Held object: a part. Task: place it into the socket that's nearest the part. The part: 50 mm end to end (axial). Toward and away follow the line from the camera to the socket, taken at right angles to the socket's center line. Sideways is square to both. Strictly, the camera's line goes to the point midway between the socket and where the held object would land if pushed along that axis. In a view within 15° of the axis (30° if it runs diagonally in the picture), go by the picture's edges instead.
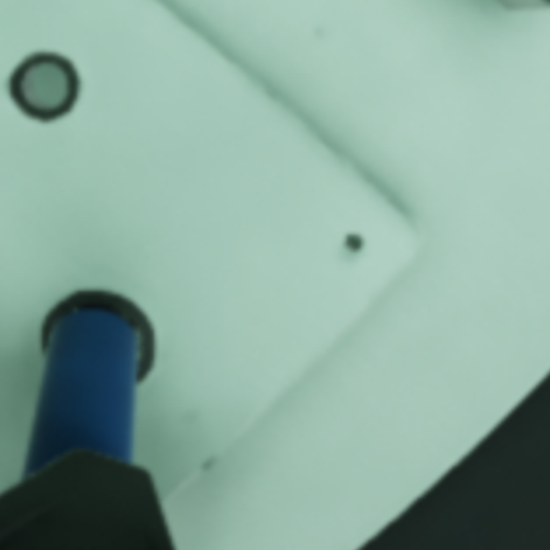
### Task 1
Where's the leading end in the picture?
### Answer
x=93, y=341
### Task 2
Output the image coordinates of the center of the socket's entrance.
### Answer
x=98, y=343
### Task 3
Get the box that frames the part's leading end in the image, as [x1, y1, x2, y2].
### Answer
[49, 305, 138, 374]
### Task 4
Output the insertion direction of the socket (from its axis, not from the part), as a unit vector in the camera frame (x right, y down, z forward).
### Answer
[0.10, -0.22, 0.97]
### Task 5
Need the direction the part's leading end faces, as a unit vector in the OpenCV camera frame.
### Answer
[0.02, -0.46, 0.89]
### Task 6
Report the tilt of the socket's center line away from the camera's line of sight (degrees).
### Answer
26 deg
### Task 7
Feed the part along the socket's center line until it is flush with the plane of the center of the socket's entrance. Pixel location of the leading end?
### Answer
x=100, y=324
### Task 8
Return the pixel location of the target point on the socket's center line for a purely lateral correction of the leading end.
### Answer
x=92, y=361
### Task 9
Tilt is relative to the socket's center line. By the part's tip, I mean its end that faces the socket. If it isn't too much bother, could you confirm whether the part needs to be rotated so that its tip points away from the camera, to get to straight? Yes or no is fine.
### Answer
Yes
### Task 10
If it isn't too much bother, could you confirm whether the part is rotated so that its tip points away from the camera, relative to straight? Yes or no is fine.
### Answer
No
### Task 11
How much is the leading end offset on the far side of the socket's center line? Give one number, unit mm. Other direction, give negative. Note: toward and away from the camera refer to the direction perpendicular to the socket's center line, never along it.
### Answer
-4
